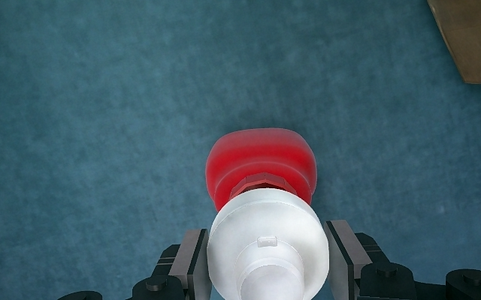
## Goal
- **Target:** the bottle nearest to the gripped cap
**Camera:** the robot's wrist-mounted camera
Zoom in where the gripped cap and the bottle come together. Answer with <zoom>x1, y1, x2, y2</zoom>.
<zoom>120, 60, 360, 300</zoom>
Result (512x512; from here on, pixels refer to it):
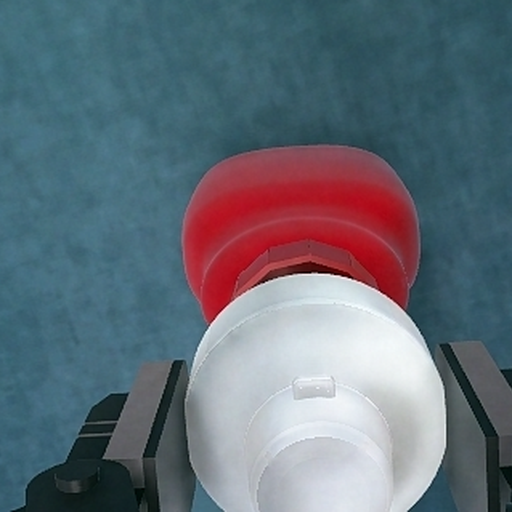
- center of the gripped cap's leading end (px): (312, 388)
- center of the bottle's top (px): (307, 334)
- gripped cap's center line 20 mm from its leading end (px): (317, 443)
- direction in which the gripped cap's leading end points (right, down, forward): [0.02, -0.21, 0.98]
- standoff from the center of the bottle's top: 43 mm
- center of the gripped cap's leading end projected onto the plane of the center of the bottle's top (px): (306, 307)
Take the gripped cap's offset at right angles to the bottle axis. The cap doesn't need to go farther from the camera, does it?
Yes, it does.
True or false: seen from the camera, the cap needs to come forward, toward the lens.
False
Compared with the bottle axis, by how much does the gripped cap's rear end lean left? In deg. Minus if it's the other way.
0
